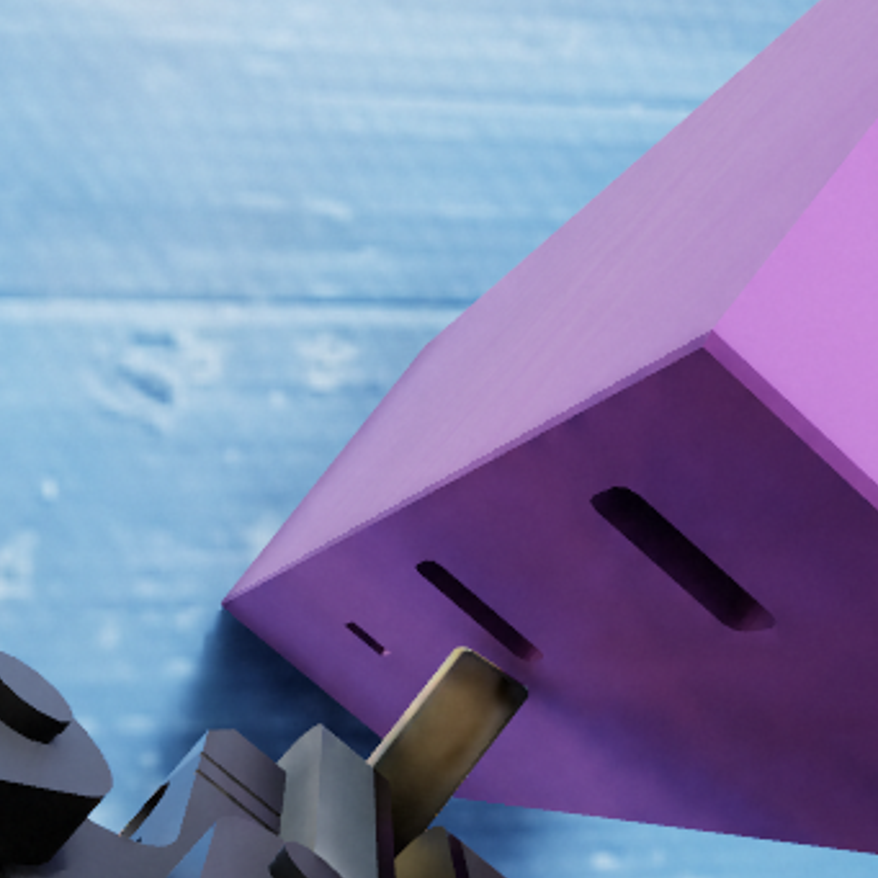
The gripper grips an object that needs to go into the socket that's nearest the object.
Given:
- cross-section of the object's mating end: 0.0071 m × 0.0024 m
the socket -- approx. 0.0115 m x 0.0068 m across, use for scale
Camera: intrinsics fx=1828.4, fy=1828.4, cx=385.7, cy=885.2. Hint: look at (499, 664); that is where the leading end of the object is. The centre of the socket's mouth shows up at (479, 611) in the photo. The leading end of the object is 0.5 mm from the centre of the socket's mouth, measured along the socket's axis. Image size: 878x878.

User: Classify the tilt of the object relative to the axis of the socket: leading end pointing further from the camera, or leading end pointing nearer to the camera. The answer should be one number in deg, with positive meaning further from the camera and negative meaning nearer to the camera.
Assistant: 0.5
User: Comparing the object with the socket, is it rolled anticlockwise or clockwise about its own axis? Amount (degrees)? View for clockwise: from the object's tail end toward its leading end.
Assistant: Clockwise, 8.2°
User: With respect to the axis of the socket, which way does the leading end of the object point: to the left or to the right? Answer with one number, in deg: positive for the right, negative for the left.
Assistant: -0.2
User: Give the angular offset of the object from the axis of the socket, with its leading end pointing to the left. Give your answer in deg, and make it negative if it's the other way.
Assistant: 0.2
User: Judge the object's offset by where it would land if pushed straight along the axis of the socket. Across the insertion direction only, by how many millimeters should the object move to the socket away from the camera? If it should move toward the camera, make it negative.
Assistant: -8.3 mm
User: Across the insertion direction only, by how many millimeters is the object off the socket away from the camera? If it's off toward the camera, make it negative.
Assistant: +8.3 mm
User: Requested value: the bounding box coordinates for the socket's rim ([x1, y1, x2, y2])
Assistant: [410, 557, 549, 661]
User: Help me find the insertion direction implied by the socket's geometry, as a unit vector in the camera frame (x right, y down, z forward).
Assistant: [0.61, -0.79, 0.07]
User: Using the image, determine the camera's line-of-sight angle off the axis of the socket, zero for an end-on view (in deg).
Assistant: 77.5°
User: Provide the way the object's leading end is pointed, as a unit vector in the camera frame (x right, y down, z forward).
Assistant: [0.61, -0.79, 0.08]
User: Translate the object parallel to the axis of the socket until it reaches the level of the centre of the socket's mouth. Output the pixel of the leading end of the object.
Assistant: (502, 659)
